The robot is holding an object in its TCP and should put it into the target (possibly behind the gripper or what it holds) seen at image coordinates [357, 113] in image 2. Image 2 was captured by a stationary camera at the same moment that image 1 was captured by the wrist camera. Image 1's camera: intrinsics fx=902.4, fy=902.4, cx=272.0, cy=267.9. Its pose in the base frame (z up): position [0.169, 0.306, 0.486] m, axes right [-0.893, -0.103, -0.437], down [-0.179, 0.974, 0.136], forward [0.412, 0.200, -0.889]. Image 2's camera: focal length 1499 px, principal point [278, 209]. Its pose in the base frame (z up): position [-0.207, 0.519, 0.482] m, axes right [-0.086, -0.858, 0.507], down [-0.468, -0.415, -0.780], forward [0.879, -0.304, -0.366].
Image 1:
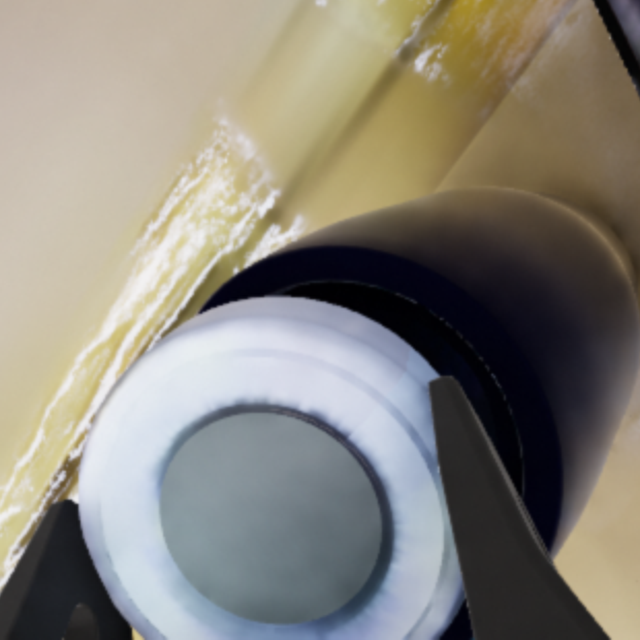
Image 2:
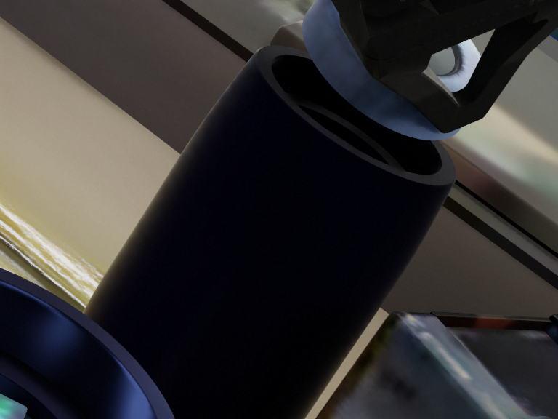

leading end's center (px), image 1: [286, 479]
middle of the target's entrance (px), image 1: [341, 457]
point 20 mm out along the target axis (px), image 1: [293, 499]
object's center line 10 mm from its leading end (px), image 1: [273, 507]
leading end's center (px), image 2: [384, 69]
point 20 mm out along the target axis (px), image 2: [391, 60]
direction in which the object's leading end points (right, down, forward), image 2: [-0.50, 0.65, 0.57]
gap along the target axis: 15.8 mm
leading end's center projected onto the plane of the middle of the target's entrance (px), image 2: [358, 110]
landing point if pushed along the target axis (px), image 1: [324, 448]
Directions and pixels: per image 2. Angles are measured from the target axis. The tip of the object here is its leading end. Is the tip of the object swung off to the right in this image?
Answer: No.
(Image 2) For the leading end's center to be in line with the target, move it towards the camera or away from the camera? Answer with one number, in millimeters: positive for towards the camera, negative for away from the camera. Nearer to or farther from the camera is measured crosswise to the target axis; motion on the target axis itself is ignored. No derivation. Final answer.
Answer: 3.2
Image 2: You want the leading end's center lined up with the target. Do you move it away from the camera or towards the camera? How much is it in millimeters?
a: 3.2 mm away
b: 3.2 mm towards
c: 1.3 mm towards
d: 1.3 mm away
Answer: b
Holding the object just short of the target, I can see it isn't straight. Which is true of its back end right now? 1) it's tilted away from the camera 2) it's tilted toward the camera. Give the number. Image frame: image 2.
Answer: 2
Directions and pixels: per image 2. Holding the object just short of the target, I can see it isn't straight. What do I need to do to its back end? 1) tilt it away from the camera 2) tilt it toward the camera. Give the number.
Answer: 1
